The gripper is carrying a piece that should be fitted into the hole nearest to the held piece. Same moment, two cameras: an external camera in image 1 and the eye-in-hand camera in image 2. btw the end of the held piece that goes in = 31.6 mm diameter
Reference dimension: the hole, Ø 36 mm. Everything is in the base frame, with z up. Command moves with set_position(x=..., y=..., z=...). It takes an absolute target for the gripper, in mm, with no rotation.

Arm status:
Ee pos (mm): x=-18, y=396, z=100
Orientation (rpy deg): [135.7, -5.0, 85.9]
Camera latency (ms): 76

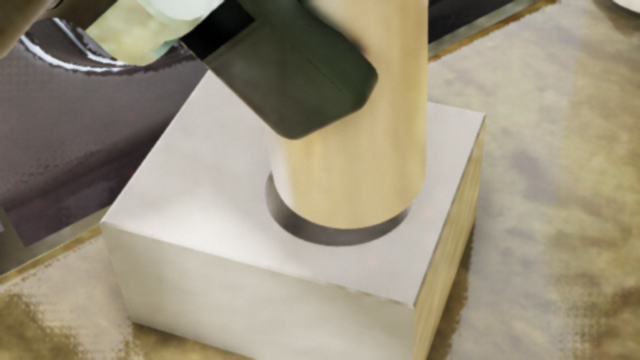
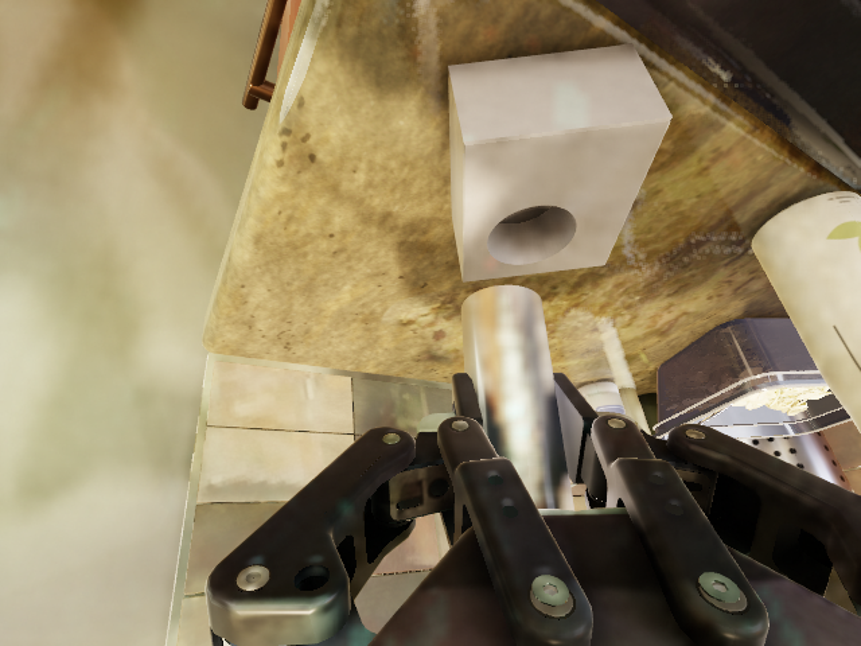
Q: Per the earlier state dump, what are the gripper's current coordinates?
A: x=-18, y=396, z=100
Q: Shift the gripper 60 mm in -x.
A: set_position(x=-78, y=396, z=100)
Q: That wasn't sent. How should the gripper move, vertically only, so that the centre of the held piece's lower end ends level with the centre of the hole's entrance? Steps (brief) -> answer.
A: Now at x=-18, y=396, z=100
Move by x=0, y=0, z=-25
x: -18 + 0 = -18
y: 396 + 0 = 396
z: 100 - 25 = 75
Answer: set_position(x=-18, y=396, z=75)
